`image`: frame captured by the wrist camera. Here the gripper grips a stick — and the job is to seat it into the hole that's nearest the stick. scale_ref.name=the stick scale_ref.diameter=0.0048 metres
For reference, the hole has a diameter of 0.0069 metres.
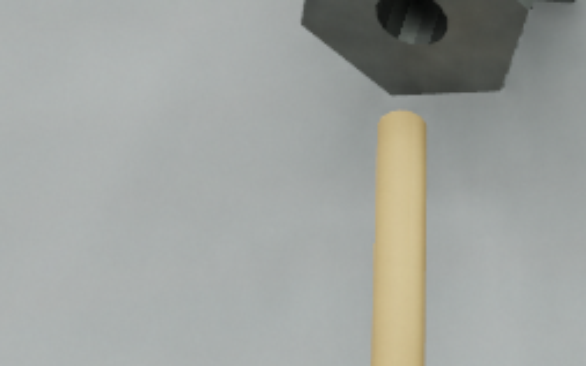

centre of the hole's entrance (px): (411, 18)
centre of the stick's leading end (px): (402, 124)
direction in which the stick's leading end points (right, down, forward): [-0.02, -0.88, 0.47]
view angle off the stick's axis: 50 degrees
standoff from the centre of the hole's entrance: 5 mm
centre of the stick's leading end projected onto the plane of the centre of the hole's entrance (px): (415, 84)
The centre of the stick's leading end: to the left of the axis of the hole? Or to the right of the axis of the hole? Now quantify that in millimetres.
right, 2 mm
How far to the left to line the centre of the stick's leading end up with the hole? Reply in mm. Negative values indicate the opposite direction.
2
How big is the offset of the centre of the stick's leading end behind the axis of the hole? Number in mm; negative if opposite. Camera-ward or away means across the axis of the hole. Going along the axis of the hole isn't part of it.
9
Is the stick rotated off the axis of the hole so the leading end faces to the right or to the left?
left
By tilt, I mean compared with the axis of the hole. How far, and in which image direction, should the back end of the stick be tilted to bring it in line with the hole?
13° to the left
